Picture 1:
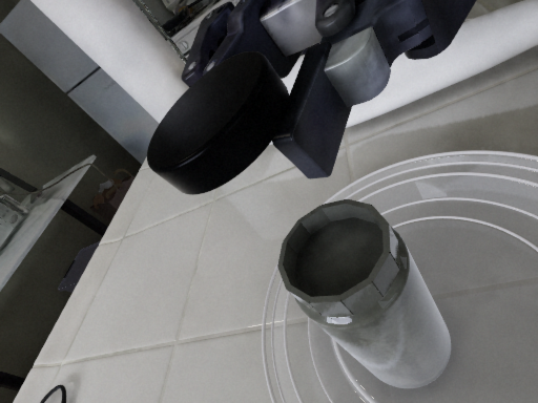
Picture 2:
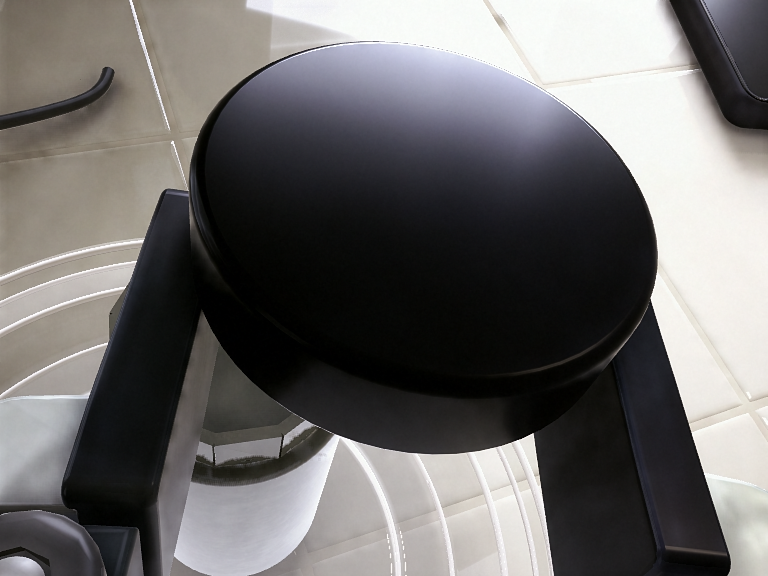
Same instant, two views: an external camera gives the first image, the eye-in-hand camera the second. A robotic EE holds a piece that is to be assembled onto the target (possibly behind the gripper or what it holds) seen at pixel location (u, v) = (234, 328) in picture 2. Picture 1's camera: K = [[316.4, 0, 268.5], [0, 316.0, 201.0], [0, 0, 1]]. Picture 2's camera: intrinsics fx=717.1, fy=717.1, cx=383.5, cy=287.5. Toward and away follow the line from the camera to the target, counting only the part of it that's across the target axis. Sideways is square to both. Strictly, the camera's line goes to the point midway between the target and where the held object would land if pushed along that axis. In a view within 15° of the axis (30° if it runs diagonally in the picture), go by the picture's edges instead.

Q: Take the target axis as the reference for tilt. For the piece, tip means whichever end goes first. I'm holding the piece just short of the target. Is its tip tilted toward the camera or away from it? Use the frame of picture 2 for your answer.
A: Toward the camera.
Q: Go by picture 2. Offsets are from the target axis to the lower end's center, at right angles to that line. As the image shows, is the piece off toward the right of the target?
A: Yes
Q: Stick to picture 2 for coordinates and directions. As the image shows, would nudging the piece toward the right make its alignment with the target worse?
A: Yes
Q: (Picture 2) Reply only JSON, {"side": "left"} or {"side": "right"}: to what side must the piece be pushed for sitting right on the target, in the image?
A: {"side": "left"}
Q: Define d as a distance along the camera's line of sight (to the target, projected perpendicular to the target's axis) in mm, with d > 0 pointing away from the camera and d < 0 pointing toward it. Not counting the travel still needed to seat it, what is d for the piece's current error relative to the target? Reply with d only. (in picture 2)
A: -11.6
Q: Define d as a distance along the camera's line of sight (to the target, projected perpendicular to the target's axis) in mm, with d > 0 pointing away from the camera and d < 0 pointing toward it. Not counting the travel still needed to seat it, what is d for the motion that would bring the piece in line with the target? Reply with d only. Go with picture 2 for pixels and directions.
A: 11.6
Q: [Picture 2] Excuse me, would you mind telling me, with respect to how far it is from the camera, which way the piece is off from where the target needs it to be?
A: Too near the camera
